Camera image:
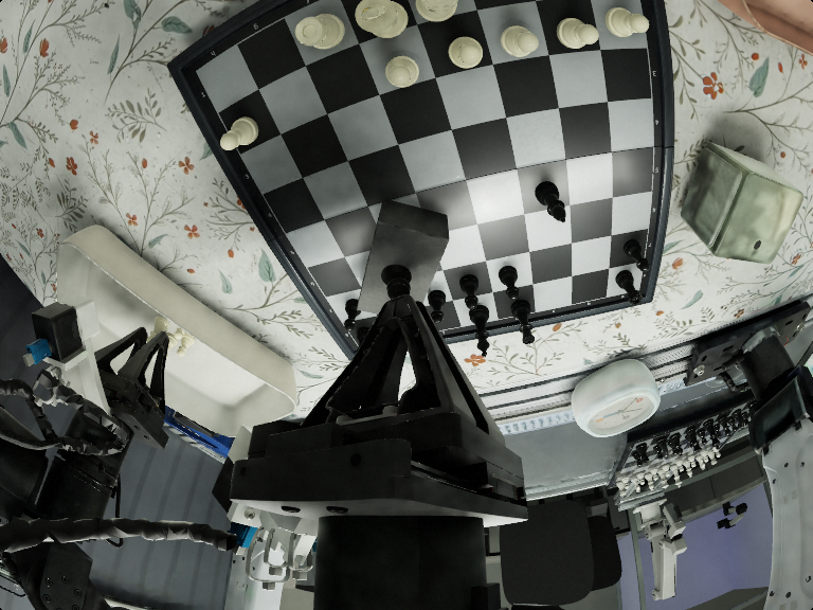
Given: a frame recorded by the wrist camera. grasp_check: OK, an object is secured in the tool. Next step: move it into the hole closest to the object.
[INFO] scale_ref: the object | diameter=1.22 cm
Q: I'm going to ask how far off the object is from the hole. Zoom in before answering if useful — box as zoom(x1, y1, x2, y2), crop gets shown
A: zoom(340, 240, 450, 350)
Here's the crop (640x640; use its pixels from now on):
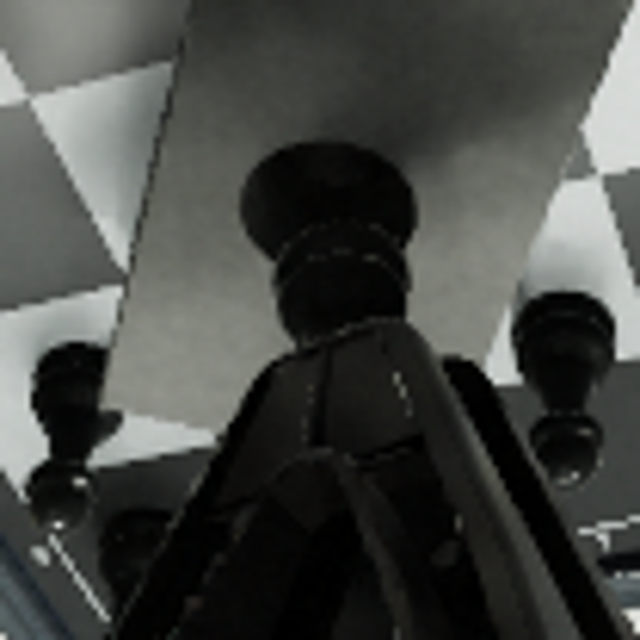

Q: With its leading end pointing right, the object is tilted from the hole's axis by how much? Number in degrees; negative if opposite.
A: -5

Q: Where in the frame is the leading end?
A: (341, 269)

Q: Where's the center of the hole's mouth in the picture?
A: (328, 211)

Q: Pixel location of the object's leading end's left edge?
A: (273, 266)

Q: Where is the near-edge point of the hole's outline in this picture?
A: (335, 140)

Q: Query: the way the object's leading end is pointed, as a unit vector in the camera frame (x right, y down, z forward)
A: [-0.04, -0.74, 0.67]

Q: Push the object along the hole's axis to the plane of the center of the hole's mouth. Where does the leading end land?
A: (346, 213)

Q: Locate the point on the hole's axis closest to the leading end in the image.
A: (322, 267)
